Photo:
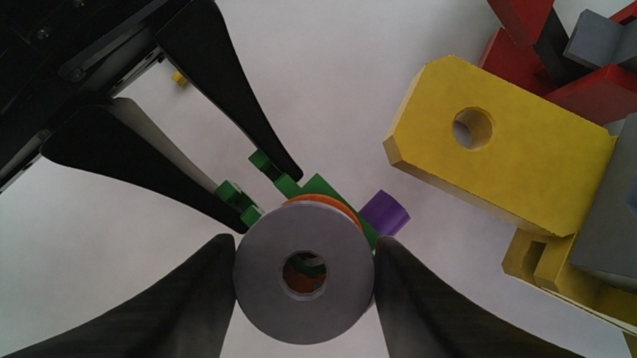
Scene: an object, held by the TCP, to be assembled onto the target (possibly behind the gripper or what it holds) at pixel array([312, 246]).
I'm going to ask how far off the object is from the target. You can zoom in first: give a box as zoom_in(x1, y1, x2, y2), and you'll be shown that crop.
zoom_in(160, 78, 440, 358)
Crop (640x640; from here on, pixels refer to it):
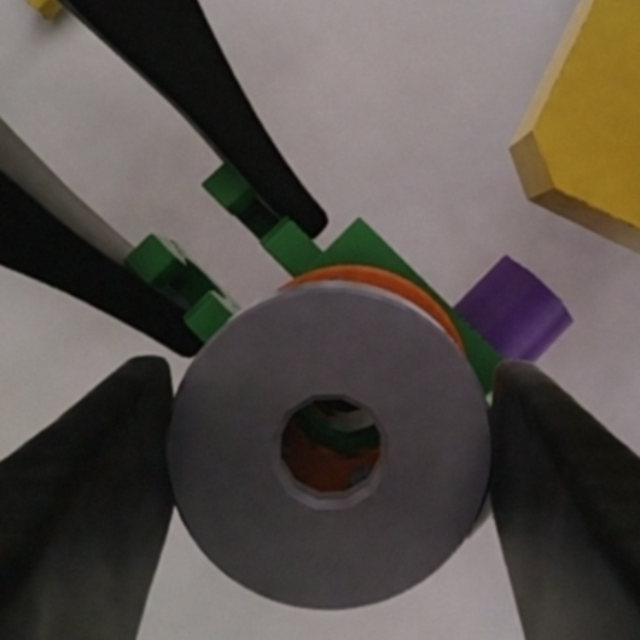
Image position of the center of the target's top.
(349,386)
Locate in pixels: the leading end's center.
(331,429)
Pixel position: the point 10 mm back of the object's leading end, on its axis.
(330,450)
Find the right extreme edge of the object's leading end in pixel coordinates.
(481,429)
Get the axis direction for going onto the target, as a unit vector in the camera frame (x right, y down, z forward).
[-0.02, 0.09, 1.00]
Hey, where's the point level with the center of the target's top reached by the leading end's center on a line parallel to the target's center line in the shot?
(332,424)
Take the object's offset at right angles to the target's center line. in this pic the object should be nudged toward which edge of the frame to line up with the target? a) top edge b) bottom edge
a
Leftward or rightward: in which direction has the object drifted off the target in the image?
Leftward
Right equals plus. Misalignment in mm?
-2.9 mm
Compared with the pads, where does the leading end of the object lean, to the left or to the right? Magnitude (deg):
0°
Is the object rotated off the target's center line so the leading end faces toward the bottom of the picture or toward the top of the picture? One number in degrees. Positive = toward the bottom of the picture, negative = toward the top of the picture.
-8
